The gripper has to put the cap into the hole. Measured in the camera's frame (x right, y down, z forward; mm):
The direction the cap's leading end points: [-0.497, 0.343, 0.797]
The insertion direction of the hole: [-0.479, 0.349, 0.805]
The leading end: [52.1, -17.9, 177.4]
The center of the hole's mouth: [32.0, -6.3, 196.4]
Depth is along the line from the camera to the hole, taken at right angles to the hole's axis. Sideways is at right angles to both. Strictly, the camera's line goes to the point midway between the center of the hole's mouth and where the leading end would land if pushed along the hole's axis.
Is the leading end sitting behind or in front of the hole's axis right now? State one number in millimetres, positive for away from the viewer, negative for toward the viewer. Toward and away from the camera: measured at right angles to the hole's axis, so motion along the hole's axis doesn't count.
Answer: 7.6

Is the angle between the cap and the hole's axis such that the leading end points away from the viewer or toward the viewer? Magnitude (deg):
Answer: toward, 1°

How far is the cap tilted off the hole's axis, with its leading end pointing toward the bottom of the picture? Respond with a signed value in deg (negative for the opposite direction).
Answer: -1
